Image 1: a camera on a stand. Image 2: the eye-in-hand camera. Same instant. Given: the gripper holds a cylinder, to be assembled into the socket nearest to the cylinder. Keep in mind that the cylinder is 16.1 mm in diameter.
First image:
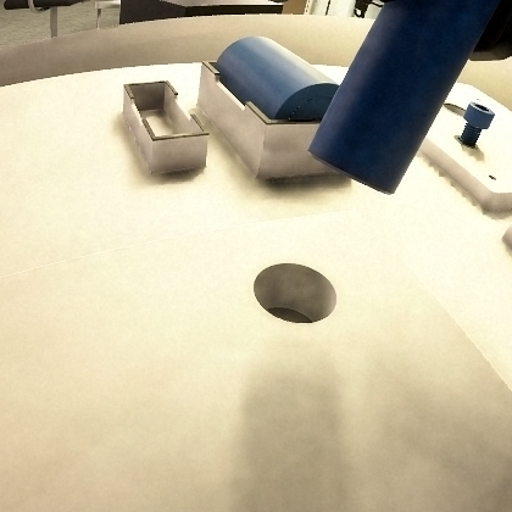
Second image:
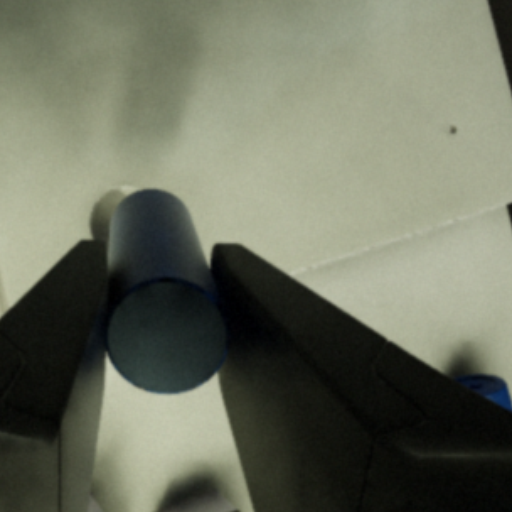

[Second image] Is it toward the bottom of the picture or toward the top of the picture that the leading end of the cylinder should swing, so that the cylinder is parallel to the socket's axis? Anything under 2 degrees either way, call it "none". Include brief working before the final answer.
Leading end at (151, 228)
30 mm back along its center line: (159, 284)
If it were straight, that would be at (222, 233)
The difference has a component of 54.7 px toward the bottom of the picture
At about 6.52 px/mm, that's 54.7 / 6.52 = 8.4 mm
Its back end leans asin(8.4 / 30) = 16° that way, so its leading end points toward the top of the picture
So: down
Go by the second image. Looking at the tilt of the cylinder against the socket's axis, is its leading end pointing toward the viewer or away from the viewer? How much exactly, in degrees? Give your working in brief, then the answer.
Leading end at (151, 228)
30 mm back along its center line: (159, 284)
If it were straight, that would be at (222, 233)
The difference has a component of 53.8 px toward the viewer
At about 5.97 px/mm, that's 53.8 / 5.97 = 9.0 mm
Its back end leans asin(9.0 / 30) = 17° that way, so its leading end points away from the viewer
So: 17 degrees away
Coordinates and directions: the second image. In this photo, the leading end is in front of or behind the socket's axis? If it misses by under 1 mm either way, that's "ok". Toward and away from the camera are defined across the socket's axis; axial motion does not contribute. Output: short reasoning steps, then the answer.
The second image: leading end at (151, 228), socket at (124, 222)
The first image: leading end at (349, 173), socket at (295, 291)
Let g be the gap along the axis, d the offset away from the second image's camera, and s the offset downward in the second image
s ≈ 0.9 mm
In the second image it looks 5.2 mm out along the axis: 0.33 g + 0.94 d - 0.01 s = 5.2
In the first image it looks 21.4 mm out along the axis: 0.73 g - 0.23 d + 0.64 s = 21.4
Solving: g = 27.3 mm, d = -4.0 mm
So: in front
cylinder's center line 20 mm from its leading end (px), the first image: (405, 69)
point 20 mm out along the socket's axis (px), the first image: (318, 208)
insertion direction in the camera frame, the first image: [-0.21, 0.61, 0.76]
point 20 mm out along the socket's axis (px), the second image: (156, 223)
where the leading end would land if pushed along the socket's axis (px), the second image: (108, 225)
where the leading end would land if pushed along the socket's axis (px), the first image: (313, 288)
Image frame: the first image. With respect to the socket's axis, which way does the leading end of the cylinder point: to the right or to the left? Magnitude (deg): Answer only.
10 degrees left
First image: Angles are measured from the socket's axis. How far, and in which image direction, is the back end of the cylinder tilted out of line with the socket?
10° to the right
